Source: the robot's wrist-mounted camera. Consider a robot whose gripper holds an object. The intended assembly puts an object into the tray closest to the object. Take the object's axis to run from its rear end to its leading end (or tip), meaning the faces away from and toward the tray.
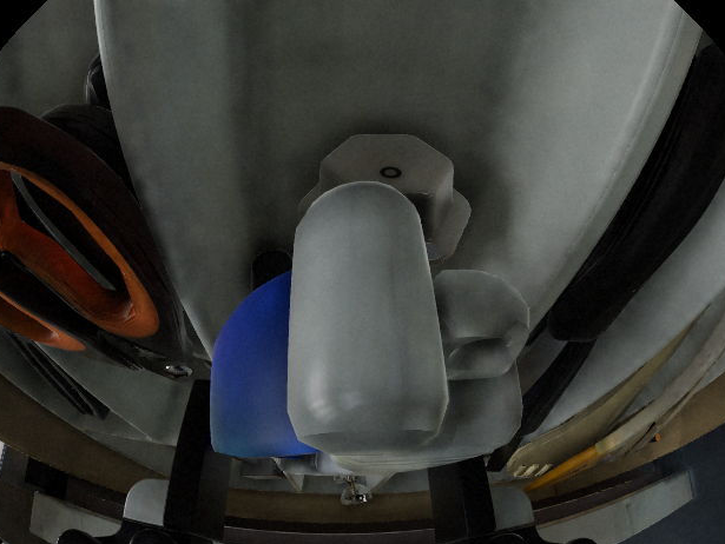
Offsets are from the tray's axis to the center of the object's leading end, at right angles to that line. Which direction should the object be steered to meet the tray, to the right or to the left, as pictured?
It should be steered to the right.

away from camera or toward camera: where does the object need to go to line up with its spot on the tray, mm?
away from camera, 4.9 mm

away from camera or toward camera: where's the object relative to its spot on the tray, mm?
toward camera, 4.9 mm

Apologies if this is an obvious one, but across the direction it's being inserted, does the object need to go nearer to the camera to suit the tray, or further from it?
further

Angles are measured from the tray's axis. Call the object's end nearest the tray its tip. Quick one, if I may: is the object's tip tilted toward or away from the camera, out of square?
Toward

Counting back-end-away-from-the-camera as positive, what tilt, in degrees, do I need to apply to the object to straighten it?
-8 degrees

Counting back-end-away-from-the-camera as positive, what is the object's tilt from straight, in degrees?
8 degrees
